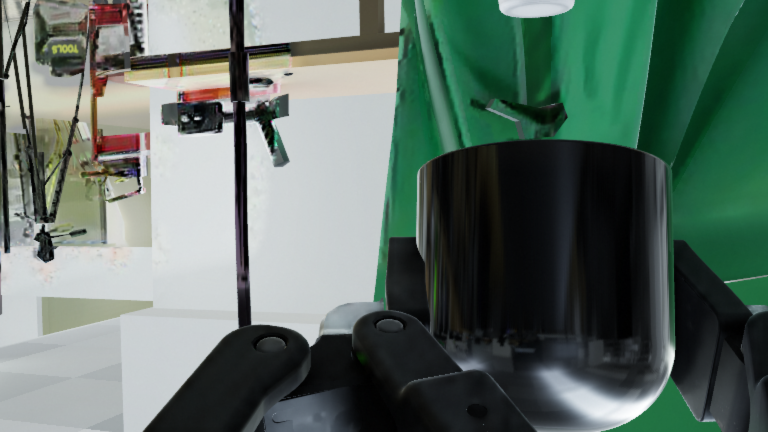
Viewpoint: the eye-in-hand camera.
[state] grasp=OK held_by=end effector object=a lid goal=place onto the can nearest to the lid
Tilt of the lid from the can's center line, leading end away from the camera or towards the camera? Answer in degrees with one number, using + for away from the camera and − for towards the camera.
15.2

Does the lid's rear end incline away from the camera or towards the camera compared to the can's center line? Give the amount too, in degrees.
towards, 15.2 deg

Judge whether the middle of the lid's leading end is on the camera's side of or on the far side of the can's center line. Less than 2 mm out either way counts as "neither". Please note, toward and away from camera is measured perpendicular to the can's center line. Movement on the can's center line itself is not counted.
far side

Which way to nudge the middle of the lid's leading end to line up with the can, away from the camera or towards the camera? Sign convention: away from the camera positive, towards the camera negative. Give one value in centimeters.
-0.3

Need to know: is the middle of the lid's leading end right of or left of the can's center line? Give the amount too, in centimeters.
0.0 cm

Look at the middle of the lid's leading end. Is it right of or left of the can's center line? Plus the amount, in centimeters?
0.0 cm

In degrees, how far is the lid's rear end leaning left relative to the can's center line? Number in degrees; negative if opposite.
0.7
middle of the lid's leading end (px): (540, 178)
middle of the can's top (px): (536, 10)
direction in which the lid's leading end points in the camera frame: [0.05, -0.97, 0.22]
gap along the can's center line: 3.5 cm
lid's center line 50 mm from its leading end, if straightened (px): (543, 406)
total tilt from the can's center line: 15.2 deg
